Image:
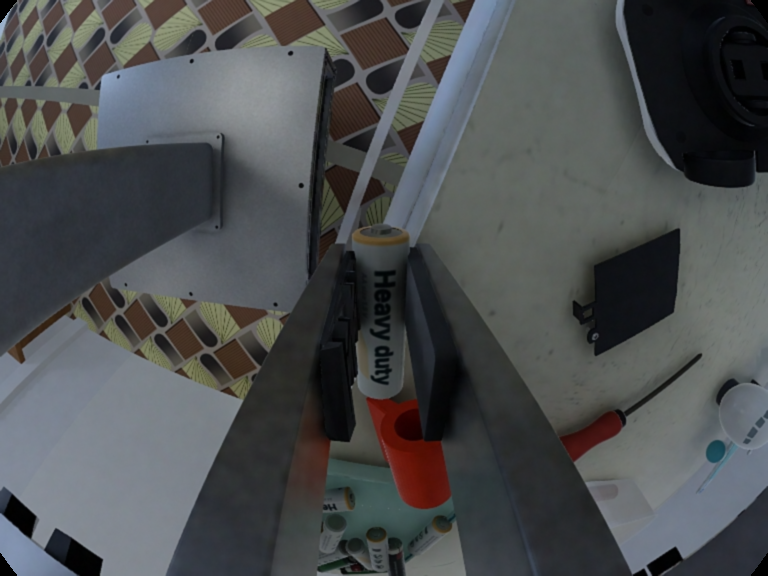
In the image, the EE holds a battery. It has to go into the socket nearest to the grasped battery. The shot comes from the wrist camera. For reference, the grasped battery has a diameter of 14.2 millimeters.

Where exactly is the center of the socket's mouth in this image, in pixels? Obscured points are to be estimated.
(415, 424)

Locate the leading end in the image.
(380, 385)

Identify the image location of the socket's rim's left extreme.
(394, 428)

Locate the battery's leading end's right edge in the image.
(402, 383)

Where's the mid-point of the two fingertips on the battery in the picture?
(380, 279)

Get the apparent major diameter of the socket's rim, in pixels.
44 px

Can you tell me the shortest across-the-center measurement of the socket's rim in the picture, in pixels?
32 px

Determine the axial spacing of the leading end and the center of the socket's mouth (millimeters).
23 mm

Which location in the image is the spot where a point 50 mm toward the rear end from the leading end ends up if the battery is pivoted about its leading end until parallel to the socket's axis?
(344, 230)

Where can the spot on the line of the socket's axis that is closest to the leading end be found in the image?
(407, 378)

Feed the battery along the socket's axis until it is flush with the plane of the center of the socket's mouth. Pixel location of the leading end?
(391, 430)

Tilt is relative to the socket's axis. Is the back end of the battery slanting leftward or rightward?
It slants rightward.

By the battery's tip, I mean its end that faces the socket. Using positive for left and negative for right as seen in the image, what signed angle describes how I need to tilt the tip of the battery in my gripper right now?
-10°

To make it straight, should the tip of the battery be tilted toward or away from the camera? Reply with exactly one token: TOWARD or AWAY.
TOWARD

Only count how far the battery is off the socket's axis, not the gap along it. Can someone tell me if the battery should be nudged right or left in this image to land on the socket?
It should be nudged right.

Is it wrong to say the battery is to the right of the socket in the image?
Yes
